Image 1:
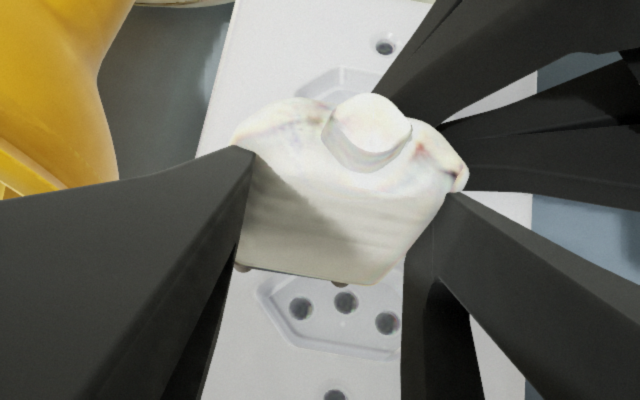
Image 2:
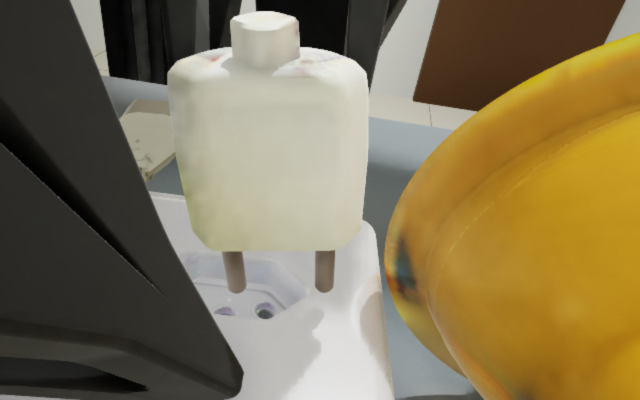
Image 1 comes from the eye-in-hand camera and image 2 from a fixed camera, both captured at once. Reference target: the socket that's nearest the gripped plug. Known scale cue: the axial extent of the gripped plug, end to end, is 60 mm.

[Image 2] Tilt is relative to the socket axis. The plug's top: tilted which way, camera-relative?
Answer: Toward the camera.
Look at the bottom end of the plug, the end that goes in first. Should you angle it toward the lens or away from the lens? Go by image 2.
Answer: toward
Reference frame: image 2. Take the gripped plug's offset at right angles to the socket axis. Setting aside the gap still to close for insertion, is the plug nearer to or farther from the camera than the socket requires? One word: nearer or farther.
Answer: nearer
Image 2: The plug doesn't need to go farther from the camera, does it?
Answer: Yes, it does.
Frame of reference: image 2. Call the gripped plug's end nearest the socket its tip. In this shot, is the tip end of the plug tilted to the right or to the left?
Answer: It's tilted to the right.
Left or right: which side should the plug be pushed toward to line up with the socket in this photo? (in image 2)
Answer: left
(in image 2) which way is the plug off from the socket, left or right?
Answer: right
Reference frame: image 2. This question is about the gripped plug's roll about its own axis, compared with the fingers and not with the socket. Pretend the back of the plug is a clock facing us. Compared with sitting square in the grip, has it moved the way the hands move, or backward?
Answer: It has moved backward, 3°.
